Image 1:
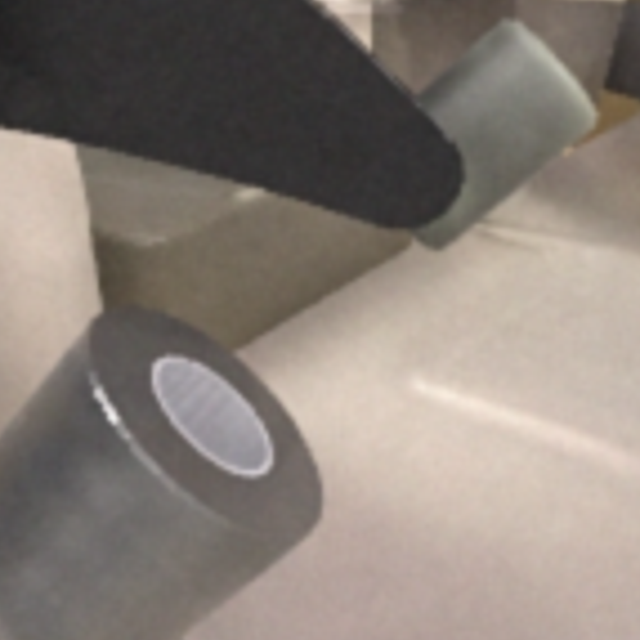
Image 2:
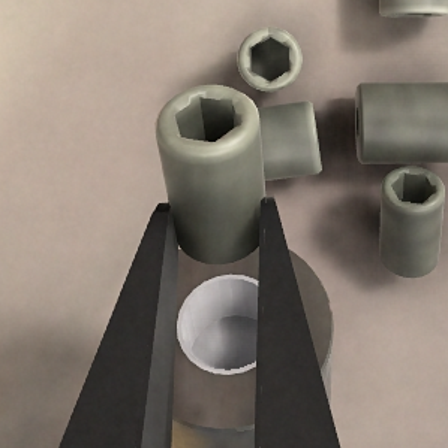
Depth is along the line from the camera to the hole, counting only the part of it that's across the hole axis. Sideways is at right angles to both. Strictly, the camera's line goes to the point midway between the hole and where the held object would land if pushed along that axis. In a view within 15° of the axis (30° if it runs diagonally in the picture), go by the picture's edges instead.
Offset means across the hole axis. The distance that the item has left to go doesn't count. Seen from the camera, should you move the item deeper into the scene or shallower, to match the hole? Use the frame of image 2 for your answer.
Deeper
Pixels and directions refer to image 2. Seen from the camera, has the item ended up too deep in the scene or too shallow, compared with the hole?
Too shallow
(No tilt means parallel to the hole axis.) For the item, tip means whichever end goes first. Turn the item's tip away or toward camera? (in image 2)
away
